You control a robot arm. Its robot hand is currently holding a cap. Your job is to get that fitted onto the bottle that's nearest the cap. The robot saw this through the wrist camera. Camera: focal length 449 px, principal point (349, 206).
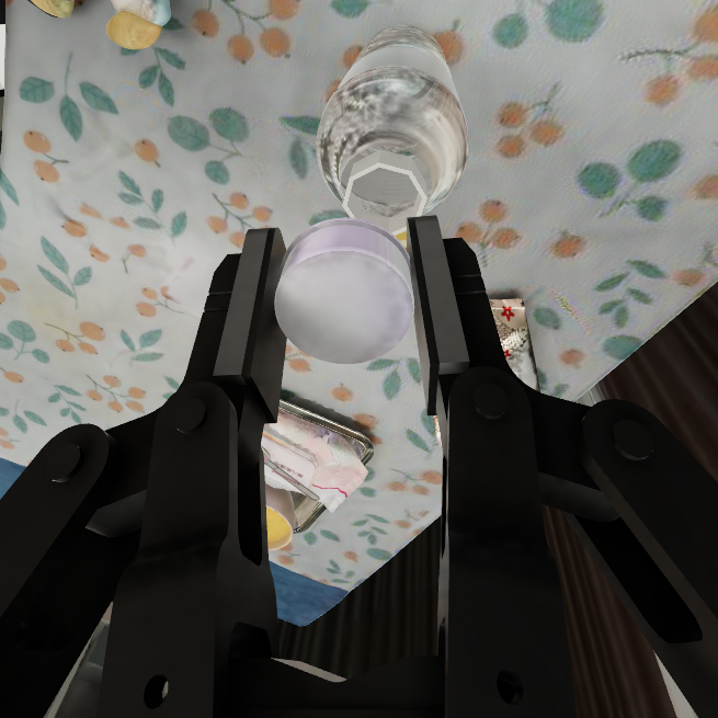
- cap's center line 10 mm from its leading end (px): (345, 301)

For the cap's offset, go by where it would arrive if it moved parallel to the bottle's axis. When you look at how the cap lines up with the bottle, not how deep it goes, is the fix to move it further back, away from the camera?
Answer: No

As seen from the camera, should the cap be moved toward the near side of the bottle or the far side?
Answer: near
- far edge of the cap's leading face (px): (339, 329)
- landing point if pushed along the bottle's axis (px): (361, 207)

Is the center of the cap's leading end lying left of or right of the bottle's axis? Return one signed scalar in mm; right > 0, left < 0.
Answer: -6.4
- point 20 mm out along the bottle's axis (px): (379, 237)

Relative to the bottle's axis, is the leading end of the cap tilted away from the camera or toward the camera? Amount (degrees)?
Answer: 6 deg away
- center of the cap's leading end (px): (346, 276)
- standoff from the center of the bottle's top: 35.2 mm
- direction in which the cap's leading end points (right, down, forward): [0.03, -0.40, 0.92]
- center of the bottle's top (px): (384, 202)
